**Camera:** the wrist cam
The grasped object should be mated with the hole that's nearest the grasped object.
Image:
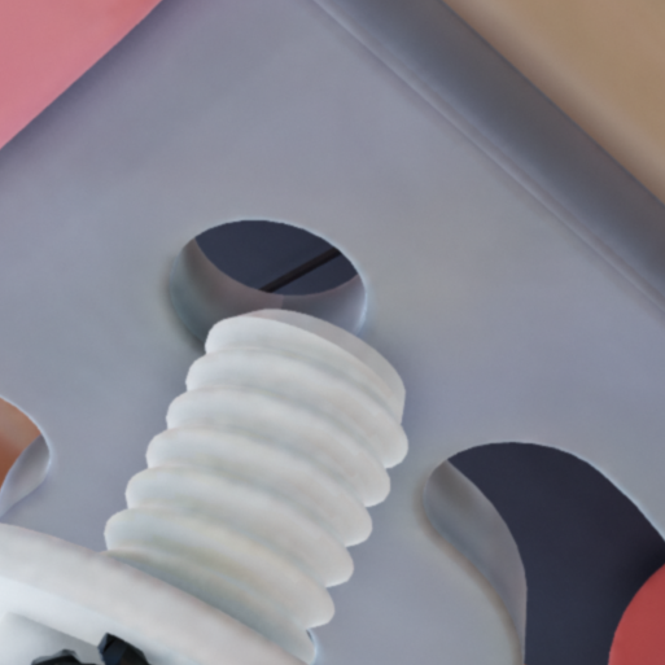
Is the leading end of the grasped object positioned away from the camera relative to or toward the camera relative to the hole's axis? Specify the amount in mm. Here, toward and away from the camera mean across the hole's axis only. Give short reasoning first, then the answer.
Leading end at (314, 358), hole at (266, 299)
Gap along the axis ≈ 14.5 mm
Pushed straight in, it lands at (341, 220)
Its miss has a component of 92.8 px toward the camera
Scale that way ≈ 9.67 px/mm
Offset = 92.8 / 9.67 = 9.6 mm
Answer: toward, 9.6 mm
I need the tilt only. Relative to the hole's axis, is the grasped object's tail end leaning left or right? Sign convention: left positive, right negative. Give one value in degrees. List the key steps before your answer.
Leading end at (314, 358)
20 mm back along its center line: (184, 620)
If it were straight, that would be at (267, 601)
The difference has a component of 77.3 px left
At about 16.83 px/mm, that's 77.3 / 16.83 = 4.6 mm
Its tail end leans asin(4.6 / 20) = 13° that way, so its leading end points right
Answer: 13
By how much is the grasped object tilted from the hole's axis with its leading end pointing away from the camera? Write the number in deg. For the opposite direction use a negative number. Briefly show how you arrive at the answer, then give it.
If it were straight, the grasped object would be seen about 46° from end-on
It's seen about 65° from end-on
Its tail end leans 65 - 46 = 19° away from the camera, so its leading end points toward the camera
Answer: -19
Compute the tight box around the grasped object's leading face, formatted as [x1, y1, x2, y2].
[223, 297, 411, 416]
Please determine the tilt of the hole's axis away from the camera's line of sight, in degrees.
44°
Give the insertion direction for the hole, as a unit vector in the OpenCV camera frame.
[0.24, -0.66, 0.71]
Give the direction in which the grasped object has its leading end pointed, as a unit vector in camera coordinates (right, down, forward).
[0.47, -0.78, 0.42]
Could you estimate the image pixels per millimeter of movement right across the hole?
12.8
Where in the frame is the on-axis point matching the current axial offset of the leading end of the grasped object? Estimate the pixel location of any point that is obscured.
(234, 436)
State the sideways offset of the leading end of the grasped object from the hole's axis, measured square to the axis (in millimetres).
10.5 mm
